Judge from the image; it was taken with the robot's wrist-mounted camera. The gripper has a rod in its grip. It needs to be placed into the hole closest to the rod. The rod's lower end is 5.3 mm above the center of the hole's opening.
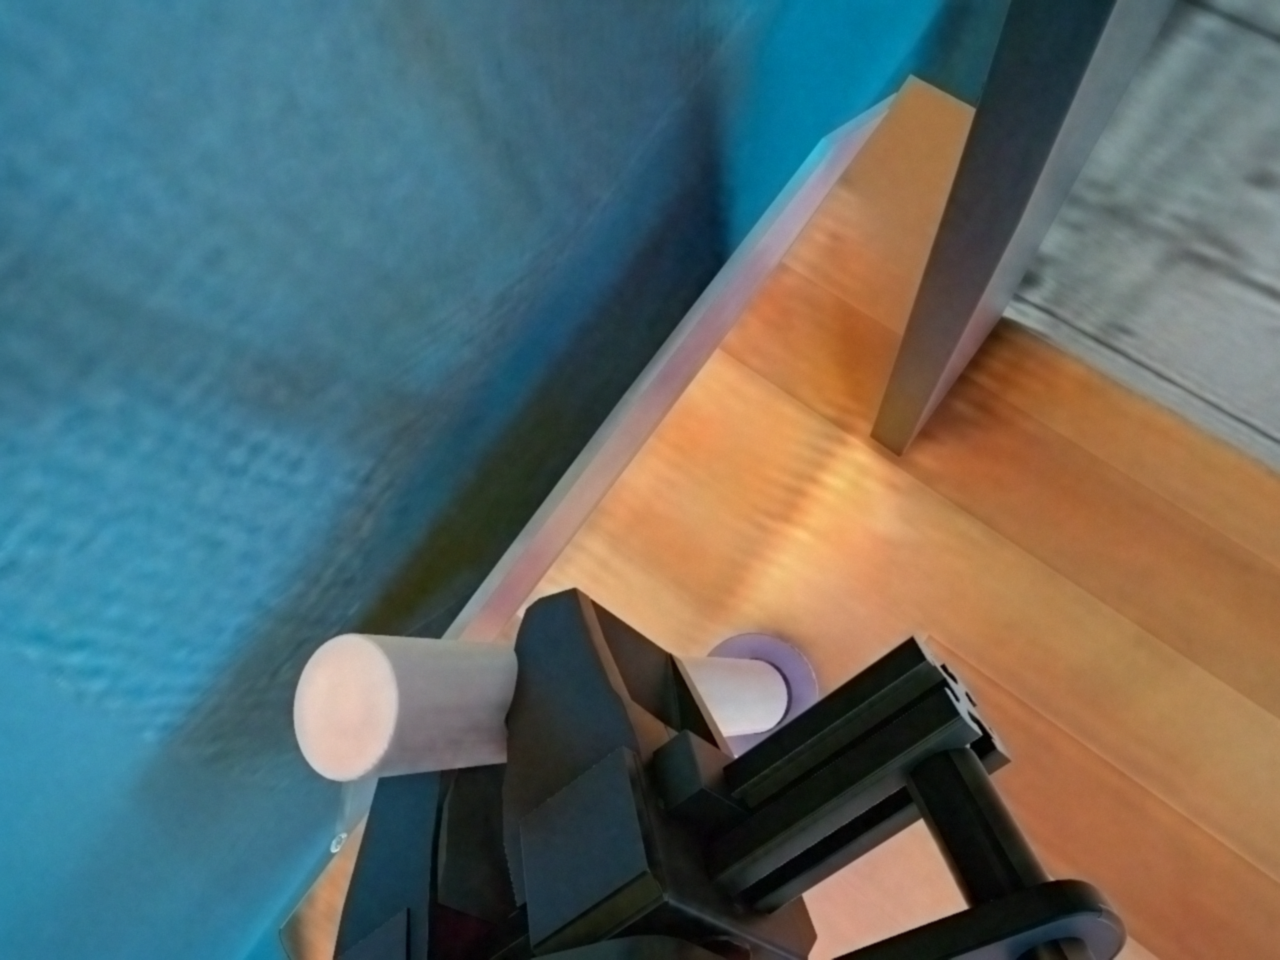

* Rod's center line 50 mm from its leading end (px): (643, 698)
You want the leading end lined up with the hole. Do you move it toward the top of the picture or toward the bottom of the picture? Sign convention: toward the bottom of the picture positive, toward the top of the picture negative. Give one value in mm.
0
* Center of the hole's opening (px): (754, 695)
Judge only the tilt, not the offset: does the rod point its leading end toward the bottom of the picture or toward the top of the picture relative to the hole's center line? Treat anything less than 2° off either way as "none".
none
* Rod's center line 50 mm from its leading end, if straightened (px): (732, 707)
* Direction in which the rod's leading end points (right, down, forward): [0.48, 0.19, 0.86]
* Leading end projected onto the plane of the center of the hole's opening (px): (755, 695)
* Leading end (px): (754, 695)
